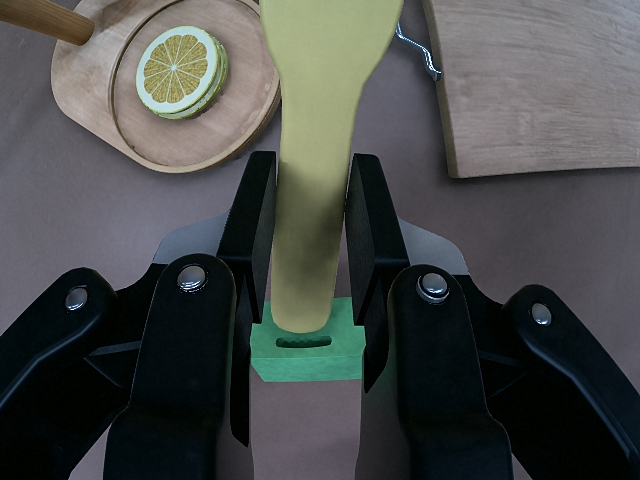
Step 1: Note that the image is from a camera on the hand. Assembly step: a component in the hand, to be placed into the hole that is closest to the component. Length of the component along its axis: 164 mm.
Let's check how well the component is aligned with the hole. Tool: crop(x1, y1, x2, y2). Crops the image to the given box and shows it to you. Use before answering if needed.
crop(180, 200, 380, 400)
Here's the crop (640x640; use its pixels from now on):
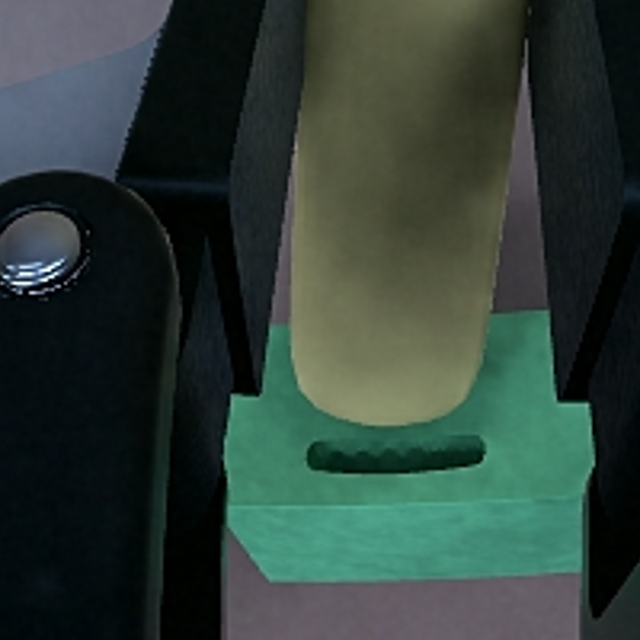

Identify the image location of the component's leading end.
[381, 418]

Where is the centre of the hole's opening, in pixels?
[394, 455]

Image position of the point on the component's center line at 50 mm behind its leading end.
[403, 186]

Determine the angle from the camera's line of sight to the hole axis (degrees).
28 degrees

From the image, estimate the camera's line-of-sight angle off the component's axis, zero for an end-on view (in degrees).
28 degrees

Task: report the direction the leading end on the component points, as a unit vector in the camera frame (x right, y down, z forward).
[-0.10, 0.70, 0.71]

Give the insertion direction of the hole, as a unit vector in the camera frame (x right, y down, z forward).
[0.10, 0.71, 0.70]

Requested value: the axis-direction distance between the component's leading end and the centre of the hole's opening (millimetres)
2.5 mm

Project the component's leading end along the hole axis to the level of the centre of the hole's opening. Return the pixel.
[384, 426]

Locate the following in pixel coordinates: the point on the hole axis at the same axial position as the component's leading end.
[392, 447]

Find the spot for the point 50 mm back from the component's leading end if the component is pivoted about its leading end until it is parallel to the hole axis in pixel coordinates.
[309, 180]

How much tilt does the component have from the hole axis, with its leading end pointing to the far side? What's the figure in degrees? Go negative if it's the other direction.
4

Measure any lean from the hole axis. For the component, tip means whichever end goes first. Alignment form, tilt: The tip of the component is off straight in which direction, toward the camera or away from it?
The tip is off straight by 4° away from the camera.

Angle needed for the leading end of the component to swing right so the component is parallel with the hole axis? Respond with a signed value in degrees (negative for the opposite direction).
10

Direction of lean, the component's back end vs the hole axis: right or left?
Right

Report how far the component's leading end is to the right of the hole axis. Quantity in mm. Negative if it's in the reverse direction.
-0.2

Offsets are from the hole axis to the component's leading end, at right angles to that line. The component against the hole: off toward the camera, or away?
away
